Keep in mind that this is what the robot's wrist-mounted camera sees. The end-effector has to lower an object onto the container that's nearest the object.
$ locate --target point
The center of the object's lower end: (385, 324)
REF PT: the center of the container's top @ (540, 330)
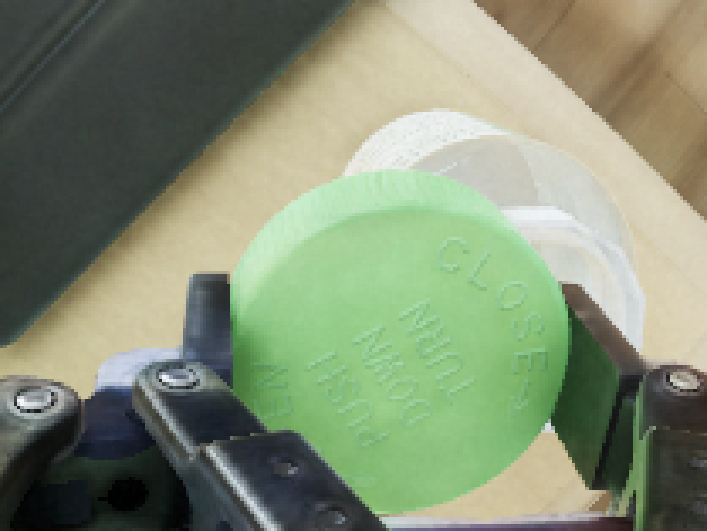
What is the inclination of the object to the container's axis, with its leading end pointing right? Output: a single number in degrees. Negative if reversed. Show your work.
Leading end at (385, 324)
10 mm back along its center line: (394, 350)
If it were straight, that would be at (391, 341)
The difference has a component of 3.5 px right
At about 5.73 px/mm, that's 3.5 / 5.73 = 0.6 mm
Its back end leans asin(0.6 / 10) = 3° that way, so its leading end points left
Answer: -3
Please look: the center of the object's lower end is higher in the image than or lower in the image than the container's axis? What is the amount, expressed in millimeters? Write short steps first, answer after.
Leading end at (385, 324), container at (540, 330)
Gap along the axis ≈ 37.9 mm
Pushed straight on, it lands at (367, 274)
Its miss has a component of 54.7 px up in the image
Scale that way ≈ 4.31 px/mm
Offset = 54.7 / 4.31 = 12.7 mm
Answer: 12.7 mm higher
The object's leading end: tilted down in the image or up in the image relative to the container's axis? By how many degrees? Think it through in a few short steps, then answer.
Leading end at (385, 324)
10 mm back along its center line: (394, 350)
If it were straight, that would be at (391, 341)
The difference has a component of 8.7 px down in the image
At about 5.52 px/mm, that's 8.7 / 5.52 = 1.6 mm
Its back end leans asin(1.6 / 10) = 9° that way, so its leading end points up in the image
Answer: 9° up
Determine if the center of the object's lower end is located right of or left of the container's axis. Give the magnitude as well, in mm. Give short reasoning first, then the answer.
Leading end at (385, 324), container at (540, 330)
Gap along the axis ≈ 37.9 mm
Pushed straight on, it lands at (367, 274)
Its miss has a component of 177.5 px left
Scale that way ≈ 4.33 px/mm
Offset = 177.5 / 4.33 = 41.0 mm
Answer: 41.0 mm left
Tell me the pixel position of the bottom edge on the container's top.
(528, 437)
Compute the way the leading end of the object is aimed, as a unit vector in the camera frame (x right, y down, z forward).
[0.03, -0.35, 0.93]
